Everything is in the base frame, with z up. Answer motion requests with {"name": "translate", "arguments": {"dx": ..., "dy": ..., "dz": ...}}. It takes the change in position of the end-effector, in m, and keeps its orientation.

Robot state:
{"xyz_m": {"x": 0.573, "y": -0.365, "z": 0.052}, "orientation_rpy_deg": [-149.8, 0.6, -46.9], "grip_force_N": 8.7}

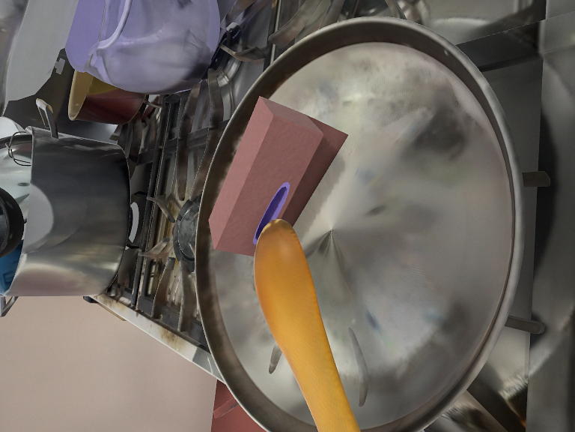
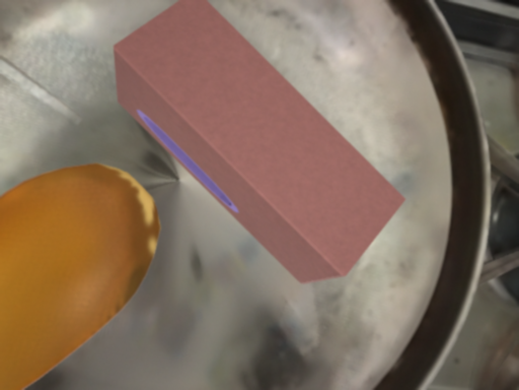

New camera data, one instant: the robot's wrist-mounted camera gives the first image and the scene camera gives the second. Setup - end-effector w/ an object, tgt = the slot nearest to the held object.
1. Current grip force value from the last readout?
8.7 N

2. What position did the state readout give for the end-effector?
{"x": 0.573, "y": -0.365, "z": 0.052}

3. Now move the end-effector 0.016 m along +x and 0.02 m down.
{"name": "translate", "arguments": {"dx": 0.016, "dy": 0.000, "dz": -0.020}}
